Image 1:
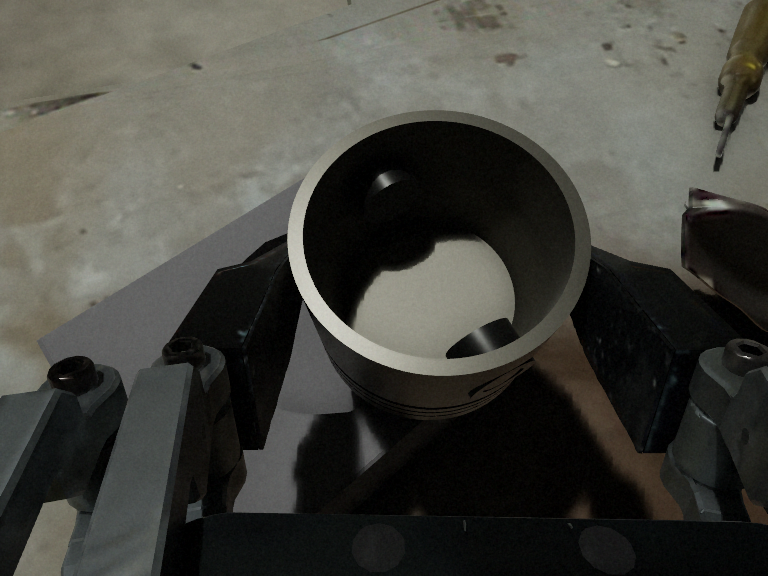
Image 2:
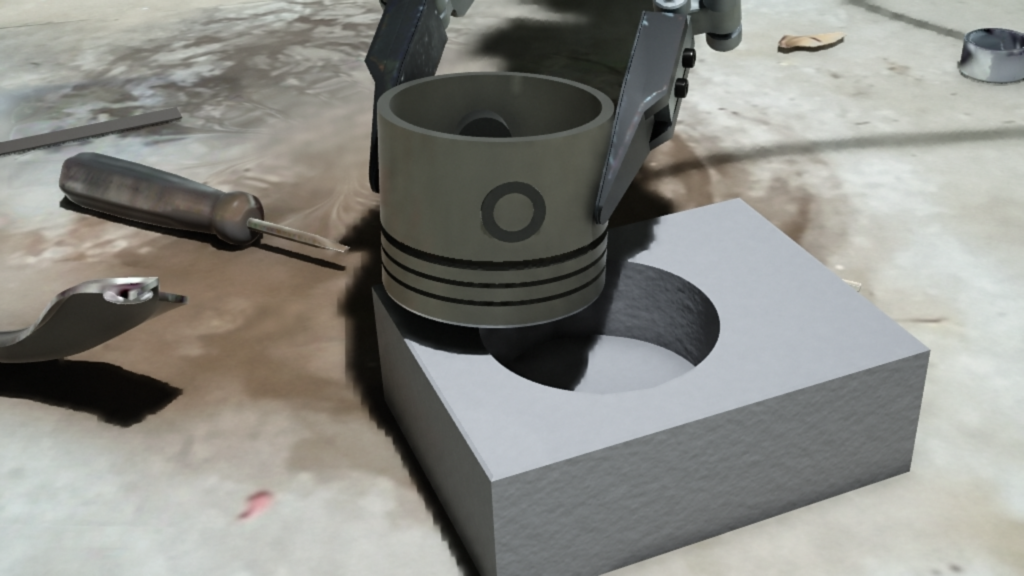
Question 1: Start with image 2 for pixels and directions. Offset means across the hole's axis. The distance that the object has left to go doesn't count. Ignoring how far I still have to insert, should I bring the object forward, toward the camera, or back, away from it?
I should bring it forward.

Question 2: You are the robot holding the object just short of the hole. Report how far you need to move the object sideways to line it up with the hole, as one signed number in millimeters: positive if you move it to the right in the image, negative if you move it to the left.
+28 mm

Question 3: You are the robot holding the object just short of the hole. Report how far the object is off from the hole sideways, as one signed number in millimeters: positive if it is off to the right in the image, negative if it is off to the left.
-28 mm

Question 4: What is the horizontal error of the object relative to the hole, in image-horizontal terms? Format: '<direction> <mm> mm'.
left 28 mm

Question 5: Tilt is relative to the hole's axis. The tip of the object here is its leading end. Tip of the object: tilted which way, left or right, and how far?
3° to the left

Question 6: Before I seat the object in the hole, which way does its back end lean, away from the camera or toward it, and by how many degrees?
Away from the camera, by 6 degrees.

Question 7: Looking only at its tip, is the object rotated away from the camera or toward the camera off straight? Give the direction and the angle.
Toward the camera, 6°

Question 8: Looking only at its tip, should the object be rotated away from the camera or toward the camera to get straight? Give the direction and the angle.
Away from the camera, 6°
